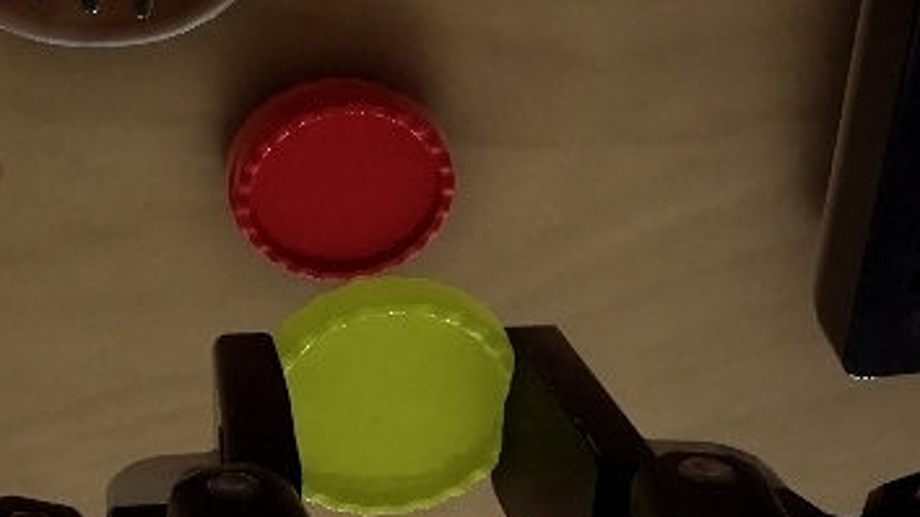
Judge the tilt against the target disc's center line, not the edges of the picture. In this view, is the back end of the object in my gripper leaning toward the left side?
No

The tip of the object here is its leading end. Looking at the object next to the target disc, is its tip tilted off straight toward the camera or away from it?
Its tip is tilted off away from the camera.

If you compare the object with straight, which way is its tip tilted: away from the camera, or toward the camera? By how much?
Away from the camera, 6 degrees

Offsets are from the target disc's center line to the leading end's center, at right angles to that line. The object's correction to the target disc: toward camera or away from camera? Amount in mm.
Away from camera, 4 mm.
